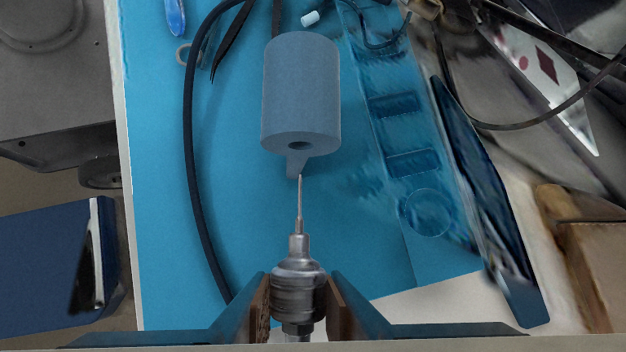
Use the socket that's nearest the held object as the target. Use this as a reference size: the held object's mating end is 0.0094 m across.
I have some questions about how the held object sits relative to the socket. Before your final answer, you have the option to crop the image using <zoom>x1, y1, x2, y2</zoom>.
<zoom>220, 90, 390, 260</zoom>
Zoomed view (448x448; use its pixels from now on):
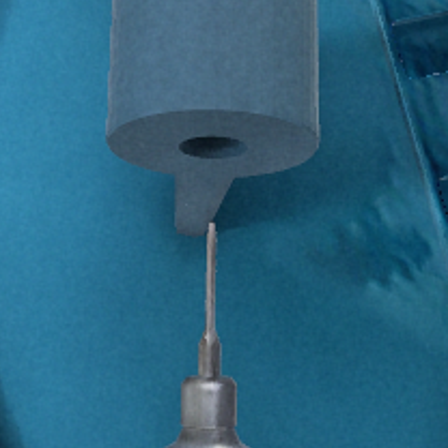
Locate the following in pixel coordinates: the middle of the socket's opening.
x=213, y=147
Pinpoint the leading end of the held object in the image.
x=212, y=221
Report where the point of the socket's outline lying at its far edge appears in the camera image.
x=212, y=158
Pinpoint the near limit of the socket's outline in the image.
x=213, y=136
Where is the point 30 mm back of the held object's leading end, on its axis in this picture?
x=208, y=399
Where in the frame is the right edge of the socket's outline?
x=247, y=148
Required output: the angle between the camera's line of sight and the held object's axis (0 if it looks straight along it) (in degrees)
84 deg
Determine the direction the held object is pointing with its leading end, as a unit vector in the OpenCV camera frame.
[0.01, -1.00, 0.09]
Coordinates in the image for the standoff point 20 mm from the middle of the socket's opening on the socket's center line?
x=211, y=257
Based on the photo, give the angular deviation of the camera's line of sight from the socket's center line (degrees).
71 deg
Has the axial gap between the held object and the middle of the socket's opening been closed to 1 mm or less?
No
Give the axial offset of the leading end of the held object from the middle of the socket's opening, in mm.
14.3 mm
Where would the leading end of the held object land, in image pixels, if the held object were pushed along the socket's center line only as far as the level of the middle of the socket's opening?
x=213, y=142
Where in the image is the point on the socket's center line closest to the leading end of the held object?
x=211, y=225
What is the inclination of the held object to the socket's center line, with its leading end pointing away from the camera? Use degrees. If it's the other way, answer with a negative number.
-8
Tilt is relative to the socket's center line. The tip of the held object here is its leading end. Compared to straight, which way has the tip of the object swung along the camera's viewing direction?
Toward the camera
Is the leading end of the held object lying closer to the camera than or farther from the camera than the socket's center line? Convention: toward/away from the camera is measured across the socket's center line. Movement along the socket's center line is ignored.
Closer
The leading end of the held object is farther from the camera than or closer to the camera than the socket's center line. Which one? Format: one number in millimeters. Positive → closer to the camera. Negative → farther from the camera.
3.2
